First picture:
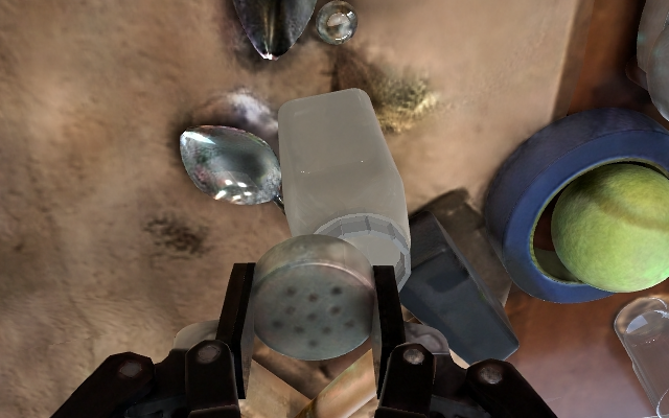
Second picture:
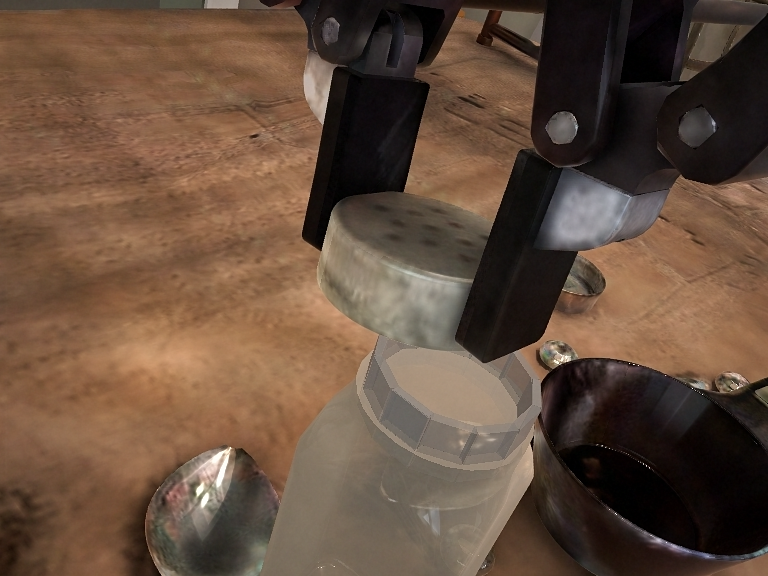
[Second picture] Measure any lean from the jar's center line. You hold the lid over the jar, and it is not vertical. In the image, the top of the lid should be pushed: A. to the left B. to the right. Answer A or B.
B
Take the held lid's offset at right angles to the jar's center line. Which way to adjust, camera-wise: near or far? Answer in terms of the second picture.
Near.
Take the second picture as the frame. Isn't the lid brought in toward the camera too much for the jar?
No
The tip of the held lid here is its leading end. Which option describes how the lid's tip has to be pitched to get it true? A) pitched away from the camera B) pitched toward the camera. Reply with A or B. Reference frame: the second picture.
A
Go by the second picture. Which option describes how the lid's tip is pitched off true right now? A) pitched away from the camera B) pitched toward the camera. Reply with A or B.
B
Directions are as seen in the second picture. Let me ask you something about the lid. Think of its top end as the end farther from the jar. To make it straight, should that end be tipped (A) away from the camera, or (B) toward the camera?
B
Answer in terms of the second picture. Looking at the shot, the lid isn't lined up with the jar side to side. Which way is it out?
Left
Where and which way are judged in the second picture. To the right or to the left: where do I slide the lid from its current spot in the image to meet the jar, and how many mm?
To the right, 14.3 mm
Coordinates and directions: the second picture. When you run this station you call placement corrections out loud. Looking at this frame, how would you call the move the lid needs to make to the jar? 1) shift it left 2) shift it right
2
